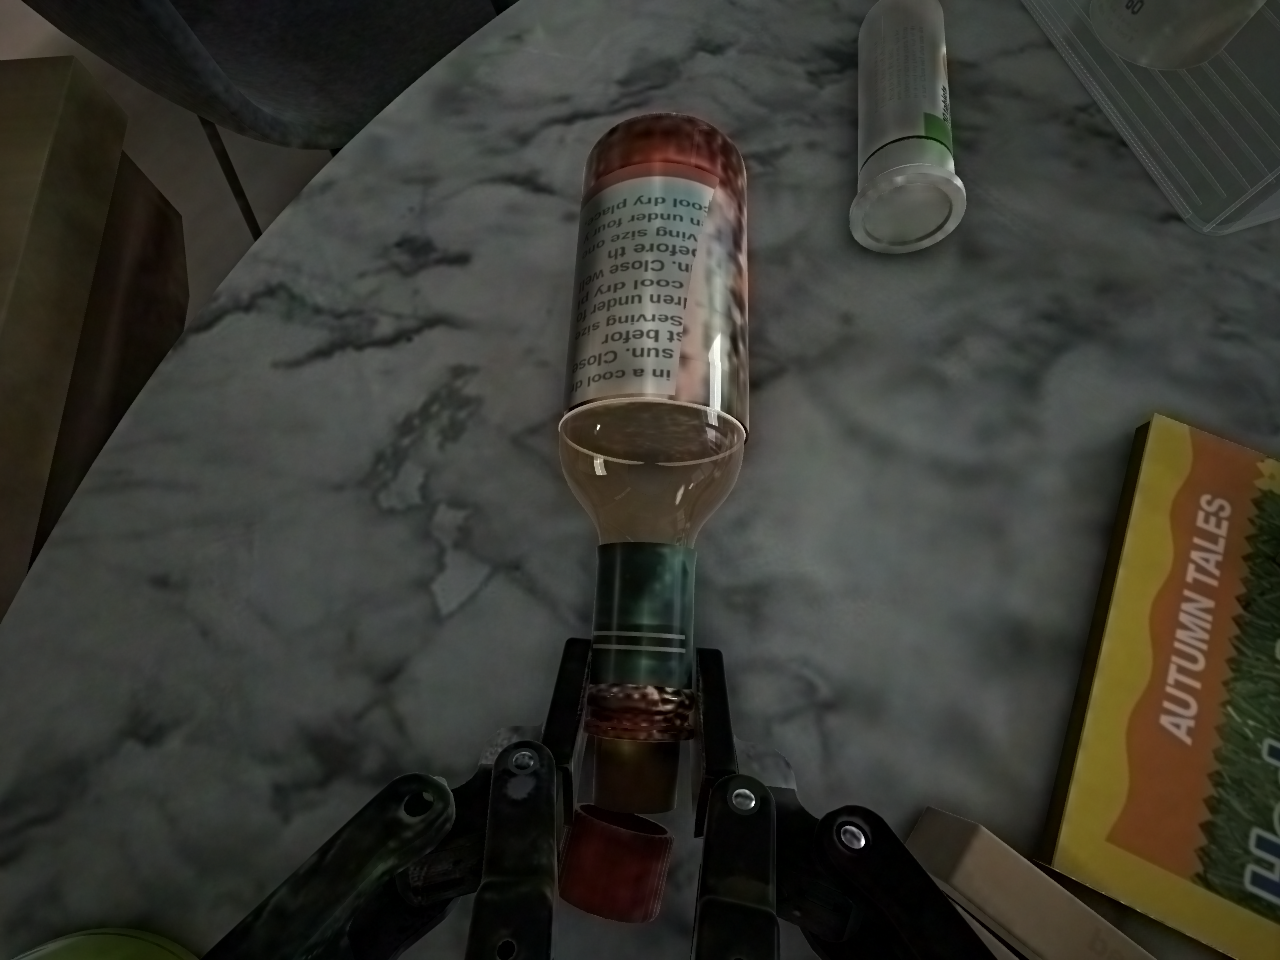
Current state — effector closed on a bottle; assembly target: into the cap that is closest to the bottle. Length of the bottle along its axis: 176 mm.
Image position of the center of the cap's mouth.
x=623, y=819
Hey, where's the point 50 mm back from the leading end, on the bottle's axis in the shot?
x=645, y=585
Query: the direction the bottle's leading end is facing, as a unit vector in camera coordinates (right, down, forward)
[-0.05, 0.96, -0.28]
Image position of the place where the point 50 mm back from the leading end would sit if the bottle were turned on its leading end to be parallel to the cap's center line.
x=684, y=592
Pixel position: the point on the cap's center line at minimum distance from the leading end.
x=626, y=806
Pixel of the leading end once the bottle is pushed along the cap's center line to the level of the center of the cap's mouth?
x=631, y=817
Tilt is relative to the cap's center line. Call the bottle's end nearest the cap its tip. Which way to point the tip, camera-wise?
Toward the camera.
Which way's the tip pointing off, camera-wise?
Away from the camera.
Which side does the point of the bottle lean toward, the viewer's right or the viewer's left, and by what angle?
The viewer's right, 12°
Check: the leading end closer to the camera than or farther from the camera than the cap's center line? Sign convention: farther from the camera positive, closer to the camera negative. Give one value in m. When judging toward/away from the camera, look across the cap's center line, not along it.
0.005
